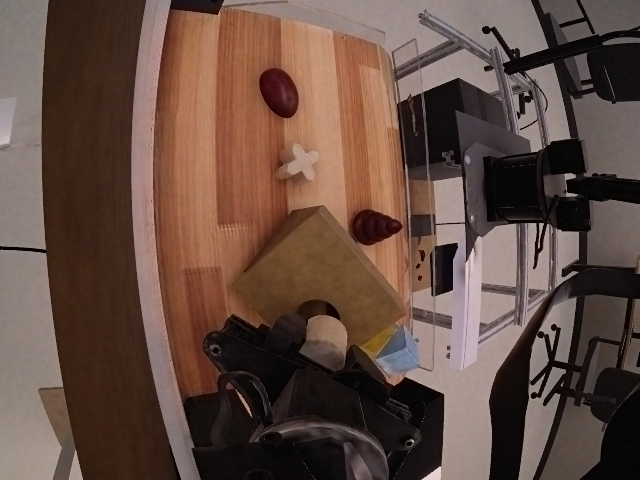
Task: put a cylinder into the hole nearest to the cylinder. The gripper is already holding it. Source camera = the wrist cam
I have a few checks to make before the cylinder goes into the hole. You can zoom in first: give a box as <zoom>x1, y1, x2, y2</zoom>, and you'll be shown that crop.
<zoom>260, 270, 390, 400</zoom>
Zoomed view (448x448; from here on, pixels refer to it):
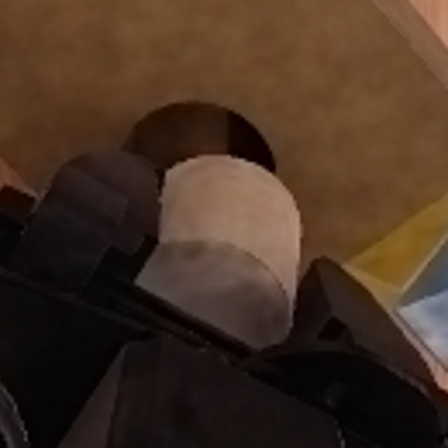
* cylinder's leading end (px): (220,224)
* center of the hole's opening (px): (196,174)
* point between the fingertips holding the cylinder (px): (209,261)
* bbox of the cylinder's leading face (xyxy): [141, 153, 300, 290]
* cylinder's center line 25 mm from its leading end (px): (203,299)
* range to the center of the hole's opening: 20.8 cm
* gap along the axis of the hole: 14 mm
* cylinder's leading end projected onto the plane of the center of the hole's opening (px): (228,190)
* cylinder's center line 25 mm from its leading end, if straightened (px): (203,297)
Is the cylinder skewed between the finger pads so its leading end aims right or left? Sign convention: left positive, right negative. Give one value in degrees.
0
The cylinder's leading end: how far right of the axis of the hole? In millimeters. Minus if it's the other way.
7
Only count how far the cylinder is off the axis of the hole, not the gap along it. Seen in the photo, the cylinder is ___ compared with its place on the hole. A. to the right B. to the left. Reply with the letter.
A
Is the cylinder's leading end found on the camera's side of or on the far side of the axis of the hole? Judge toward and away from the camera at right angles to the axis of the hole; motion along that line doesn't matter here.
far side
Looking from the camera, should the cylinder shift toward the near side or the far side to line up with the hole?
Near side
